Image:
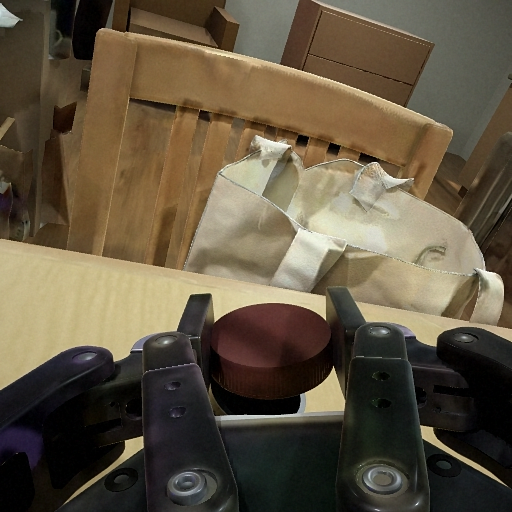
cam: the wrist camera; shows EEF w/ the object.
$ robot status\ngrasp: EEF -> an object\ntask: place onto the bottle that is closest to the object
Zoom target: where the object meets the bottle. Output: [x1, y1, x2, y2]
[170, 300, 360, 490]
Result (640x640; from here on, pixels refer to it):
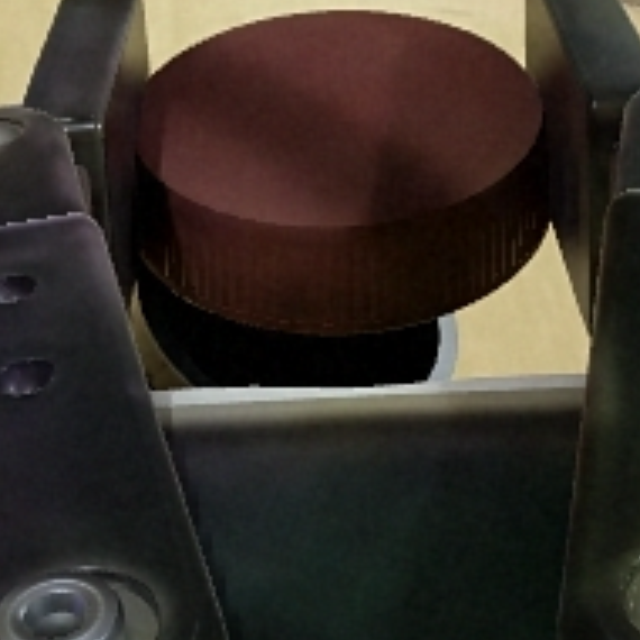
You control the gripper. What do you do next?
Swing the object's tail end 21.7° right and 4.4° toward the camera, pivoting on its lower end. Then push it straight on.
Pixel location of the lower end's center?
(339, 198)
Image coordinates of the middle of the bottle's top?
(300, 295)
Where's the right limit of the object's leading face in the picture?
(550, 223)
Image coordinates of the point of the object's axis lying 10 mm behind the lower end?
(335, 110)
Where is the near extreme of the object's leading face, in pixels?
(274, 332)
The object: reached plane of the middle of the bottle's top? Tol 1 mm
No
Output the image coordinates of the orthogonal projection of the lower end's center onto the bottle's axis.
(342, 198)
